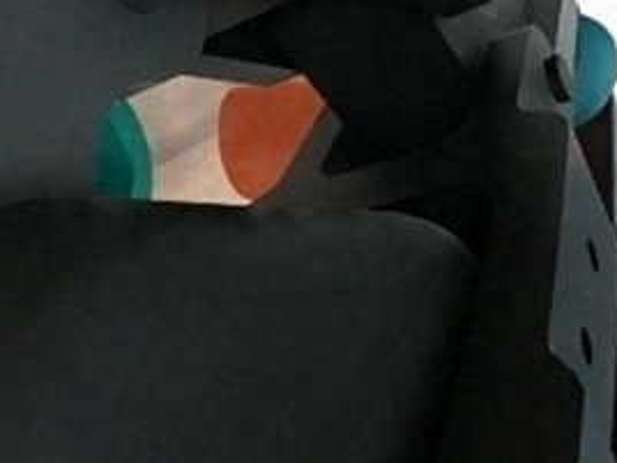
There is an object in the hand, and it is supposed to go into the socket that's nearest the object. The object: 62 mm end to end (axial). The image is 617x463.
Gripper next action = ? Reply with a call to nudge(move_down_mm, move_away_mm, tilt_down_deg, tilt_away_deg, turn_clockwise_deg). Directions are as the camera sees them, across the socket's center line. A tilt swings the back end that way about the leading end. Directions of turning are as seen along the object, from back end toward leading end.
nudge(-1.7, 0.0, -2, -2, 0)
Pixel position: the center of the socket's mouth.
[98, 163]
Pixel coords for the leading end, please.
[244, 143]
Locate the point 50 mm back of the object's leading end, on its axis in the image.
[546, 91]
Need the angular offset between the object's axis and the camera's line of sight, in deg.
63°
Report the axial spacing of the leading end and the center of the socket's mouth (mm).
31.0 mm
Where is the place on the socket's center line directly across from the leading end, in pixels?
[242, 133]
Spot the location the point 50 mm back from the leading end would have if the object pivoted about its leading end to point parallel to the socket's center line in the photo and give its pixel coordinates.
[542, 82]
